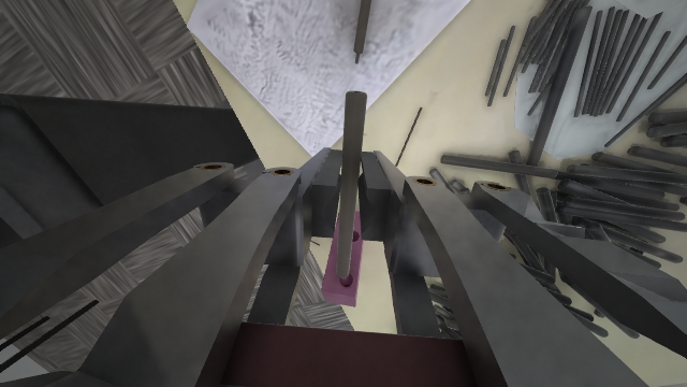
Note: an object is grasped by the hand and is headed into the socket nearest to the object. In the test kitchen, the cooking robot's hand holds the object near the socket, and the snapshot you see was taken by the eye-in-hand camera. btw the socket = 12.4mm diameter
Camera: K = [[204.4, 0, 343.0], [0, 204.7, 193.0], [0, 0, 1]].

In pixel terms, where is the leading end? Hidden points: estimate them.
[342, 273]

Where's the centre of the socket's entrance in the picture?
[346, 279]

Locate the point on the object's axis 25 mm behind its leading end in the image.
[344, 252]

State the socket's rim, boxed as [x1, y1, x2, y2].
[339, 272, 353, 287]

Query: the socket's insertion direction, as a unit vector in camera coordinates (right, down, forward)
[0.05, 0.62, 0.78]

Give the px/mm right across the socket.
1.1

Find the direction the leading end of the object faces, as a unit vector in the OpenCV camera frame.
[-0.05, 0.85, 0.52]

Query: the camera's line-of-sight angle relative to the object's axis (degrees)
37

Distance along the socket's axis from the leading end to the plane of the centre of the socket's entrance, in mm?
Unclear at this size: about 9 to 30 mm. A closer look would settle it.

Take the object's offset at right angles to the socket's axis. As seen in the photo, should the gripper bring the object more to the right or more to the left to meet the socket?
It should bring it more to the right.

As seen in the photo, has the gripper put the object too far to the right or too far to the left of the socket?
It has put it too far to the left.

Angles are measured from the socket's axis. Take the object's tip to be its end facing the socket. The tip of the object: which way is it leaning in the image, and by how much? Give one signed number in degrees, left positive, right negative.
9°

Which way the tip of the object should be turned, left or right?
It should be turned to the right.

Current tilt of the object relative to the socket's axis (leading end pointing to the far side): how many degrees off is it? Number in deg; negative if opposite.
-19

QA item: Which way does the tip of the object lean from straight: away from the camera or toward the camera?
The tip leans 19° toward the camera.

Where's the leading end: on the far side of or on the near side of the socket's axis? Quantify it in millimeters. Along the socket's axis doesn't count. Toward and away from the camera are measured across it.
1.3 mm to the far side

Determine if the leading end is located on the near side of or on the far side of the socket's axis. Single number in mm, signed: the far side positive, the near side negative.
1.3
